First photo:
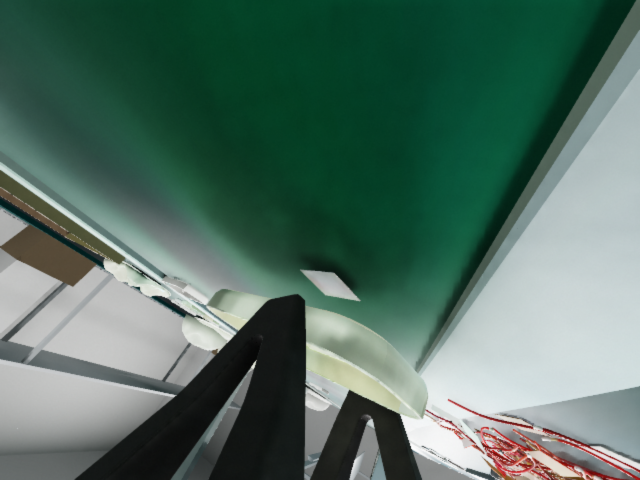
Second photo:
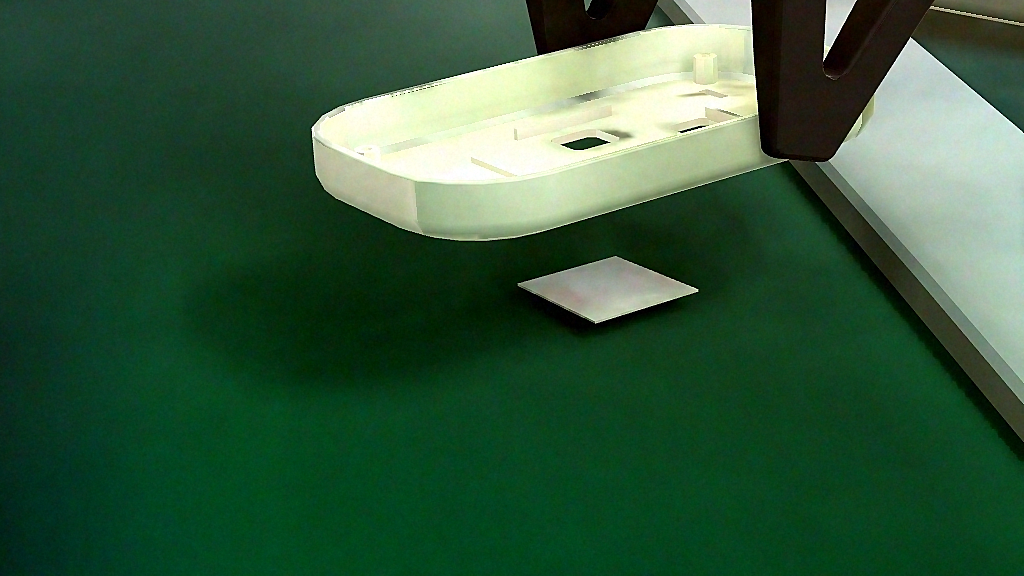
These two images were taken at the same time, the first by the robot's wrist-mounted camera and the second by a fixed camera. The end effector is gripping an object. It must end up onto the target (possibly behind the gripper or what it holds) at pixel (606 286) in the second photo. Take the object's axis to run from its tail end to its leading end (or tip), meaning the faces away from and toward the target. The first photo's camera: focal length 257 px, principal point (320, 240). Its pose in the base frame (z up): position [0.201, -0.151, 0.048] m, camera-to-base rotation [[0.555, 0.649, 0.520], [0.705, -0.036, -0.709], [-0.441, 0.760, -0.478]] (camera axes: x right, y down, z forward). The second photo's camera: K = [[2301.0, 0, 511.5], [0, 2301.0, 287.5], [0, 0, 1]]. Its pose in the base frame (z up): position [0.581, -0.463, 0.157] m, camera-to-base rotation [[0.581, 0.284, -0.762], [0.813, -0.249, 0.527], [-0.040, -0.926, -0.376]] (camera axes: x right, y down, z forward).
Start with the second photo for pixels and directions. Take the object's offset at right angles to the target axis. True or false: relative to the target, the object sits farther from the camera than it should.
True

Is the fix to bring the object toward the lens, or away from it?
Toward the lens, 2.9 mm.

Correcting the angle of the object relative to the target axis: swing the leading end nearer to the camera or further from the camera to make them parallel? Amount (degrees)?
1 deg further

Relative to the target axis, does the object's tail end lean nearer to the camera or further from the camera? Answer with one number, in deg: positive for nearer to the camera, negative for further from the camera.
-1

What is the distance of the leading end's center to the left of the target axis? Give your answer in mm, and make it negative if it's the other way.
0.5

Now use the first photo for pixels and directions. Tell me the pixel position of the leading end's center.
(305, 328)

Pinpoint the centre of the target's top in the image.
(329, 285)

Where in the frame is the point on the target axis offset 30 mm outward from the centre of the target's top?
(299, 345)

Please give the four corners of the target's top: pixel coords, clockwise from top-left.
(299, 270), (334, 272), (360, 301), (325, 295)

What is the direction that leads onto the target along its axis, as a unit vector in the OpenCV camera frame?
[0.44, -0.76, 0.48]

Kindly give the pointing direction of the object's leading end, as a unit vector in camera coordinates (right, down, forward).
[0.45, -0.75, 0.48]

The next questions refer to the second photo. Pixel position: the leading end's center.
(600, 156)

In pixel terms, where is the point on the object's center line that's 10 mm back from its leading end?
(598, 101)

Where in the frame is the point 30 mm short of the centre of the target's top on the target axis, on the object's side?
(602, 124)

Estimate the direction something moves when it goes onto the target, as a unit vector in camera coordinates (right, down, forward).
[0.04, 0.93, 0.38]

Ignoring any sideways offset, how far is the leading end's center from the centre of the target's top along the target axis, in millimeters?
23.3 mm

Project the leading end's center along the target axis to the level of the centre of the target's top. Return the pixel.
(603, 280)

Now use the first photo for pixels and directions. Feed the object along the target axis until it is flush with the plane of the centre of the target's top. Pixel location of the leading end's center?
(328, 282)

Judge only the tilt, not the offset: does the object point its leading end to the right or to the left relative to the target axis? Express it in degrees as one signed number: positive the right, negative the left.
1

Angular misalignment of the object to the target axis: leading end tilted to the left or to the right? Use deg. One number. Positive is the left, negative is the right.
-1

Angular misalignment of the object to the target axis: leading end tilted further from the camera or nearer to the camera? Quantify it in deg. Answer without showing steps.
1 deg further

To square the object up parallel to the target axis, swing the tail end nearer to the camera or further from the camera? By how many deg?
1 deg further
